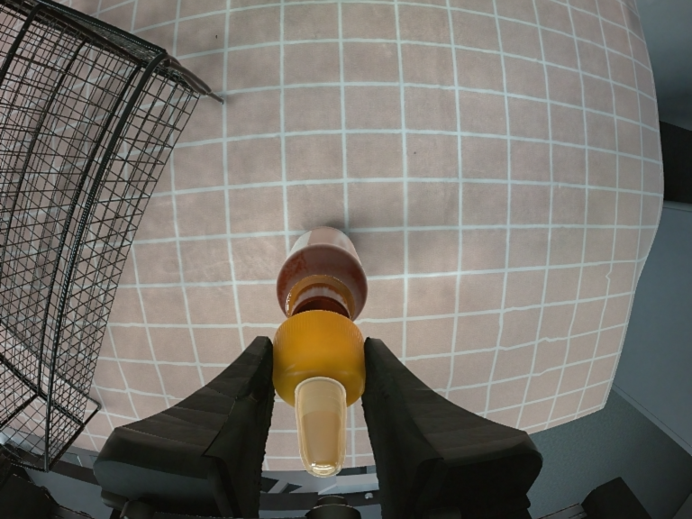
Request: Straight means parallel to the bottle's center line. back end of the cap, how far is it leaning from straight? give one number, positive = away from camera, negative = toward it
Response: +16°
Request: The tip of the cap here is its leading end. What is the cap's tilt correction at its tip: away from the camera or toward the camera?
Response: The tip needs 16° away from the camera.
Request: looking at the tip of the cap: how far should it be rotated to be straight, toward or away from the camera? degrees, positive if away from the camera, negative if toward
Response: +16°
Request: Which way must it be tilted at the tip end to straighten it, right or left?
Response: right
